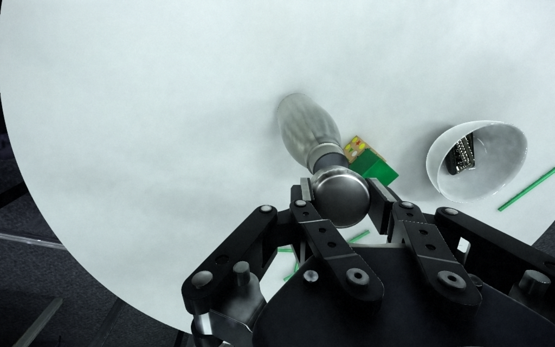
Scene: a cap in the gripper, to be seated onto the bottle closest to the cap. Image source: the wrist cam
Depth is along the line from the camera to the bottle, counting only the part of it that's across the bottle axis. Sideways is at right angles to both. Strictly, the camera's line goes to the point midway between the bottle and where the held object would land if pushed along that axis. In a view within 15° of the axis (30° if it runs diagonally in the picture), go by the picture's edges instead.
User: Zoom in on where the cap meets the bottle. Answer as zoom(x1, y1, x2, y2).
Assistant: zoom(260, 140, 380, 260)
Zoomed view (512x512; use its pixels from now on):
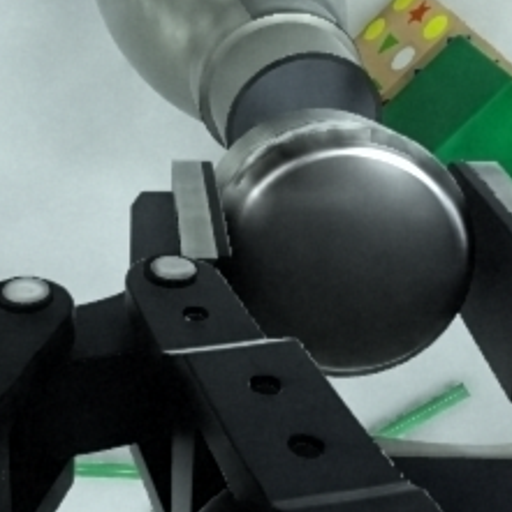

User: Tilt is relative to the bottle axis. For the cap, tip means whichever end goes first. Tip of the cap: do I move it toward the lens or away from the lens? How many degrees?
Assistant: Toward the lens, 18.9°

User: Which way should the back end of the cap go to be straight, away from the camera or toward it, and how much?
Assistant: Away from the camera, 18.9 degrees.

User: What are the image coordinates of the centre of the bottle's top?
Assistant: (304, 126)

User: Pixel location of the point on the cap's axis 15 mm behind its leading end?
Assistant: (331, 240)

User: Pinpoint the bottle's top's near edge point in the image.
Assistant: (267, 63)

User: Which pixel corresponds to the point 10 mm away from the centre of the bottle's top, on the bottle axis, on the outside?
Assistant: (318, 148)

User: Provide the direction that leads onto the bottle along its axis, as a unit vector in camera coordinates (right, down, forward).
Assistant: [-0.06, -0.44, 0.90]

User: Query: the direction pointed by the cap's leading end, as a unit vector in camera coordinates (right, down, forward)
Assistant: [0.05, -0.14, 0.99]

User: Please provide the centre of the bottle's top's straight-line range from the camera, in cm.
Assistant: 20.2 cm

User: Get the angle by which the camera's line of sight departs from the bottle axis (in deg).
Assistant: 30.0

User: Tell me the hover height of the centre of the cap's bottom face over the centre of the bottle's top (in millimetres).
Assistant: 31.5

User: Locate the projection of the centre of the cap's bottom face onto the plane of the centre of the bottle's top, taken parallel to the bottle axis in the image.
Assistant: (270, 140)

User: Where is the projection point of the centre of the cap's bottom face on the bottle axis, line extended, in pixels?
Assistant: (354, 203)

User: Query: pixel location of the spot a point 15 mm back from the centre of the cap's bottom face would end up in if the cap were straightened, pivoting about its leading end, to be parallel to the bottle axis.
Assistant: (340, 267)

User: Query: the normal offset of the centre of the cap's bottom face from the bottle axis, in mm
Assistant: 7.4
